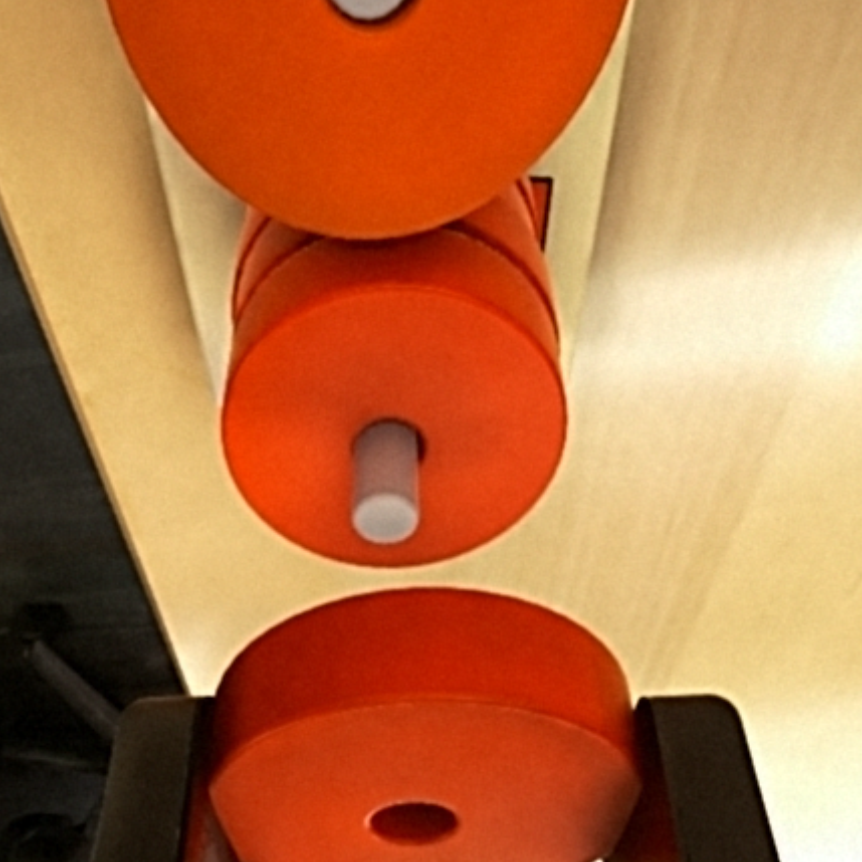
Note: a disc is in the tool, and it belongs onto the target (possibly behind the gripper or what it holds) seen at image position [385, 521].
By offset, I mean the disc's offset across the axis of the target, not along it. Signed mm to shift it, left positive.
2.8 mm
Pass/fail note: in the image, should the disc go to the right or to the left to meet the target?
To the left
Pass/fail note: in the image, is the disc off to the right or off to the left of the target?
Off to the right
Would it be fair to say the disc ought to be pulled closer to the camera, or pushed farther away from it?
pulled
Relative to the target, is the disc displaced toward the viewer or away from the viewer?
Away from the viewer
